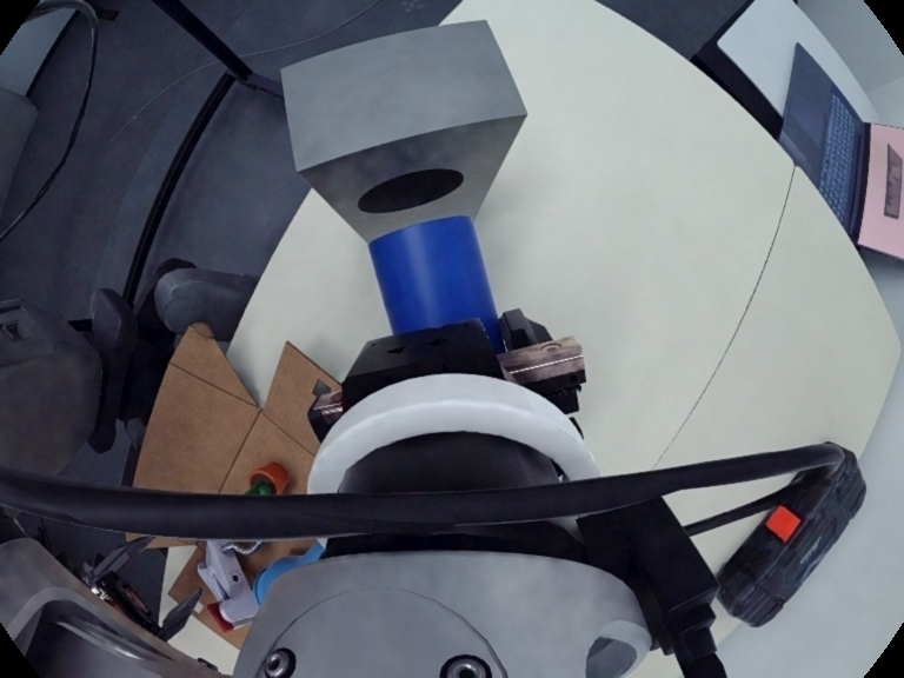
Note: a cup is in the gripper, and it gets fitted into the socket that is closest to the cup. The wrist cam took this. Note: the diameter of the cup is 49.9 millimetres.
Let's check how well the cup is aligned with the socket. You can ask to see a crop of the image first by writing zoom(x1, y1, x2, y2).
zoom(260, 150, 490, 380)
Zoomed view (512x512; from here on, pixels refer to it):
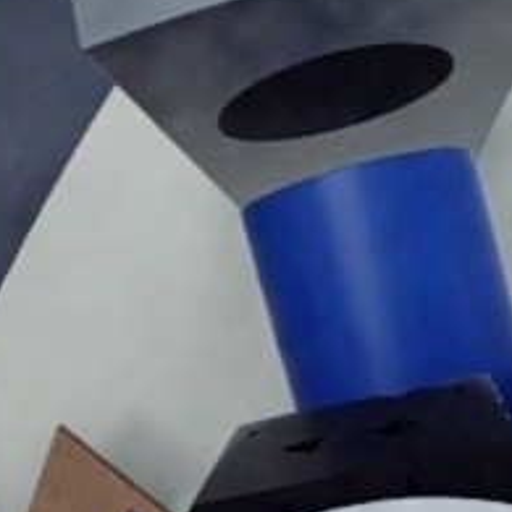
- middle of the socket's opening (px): x=336, y=96
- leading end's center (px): x=356, y=181
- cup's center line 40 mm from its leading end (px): x=406, y=364
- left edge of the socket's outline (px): x=219, y=131
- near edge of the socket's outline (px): x=325, y=54
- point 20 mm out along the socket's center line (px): x=360, y=180
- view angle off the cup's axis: 83°
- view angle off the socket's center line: 72°
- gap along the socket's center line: 20.9 mm
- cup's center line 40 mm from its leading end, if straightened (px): x=408, y=364
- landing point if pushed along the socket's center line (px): x=331, y=90
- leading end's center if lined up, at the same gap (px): x=361, y=184
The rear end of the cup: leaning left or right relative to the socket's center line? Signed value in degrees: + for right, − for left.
-1
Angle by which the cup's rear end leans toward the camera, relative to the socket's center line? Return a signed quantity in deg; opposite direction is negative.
-5
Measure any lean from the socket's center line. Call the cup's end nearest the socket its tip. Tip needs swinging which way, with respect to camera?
Away from the camera.
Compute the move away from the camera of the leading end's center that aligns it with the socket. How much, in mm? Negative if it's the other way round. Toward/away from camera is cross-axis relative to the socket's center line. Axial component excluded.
4.6
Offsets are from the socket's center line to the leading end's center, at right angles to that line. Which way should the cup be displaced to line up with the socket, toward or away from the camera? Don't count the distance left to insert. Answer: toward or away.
away
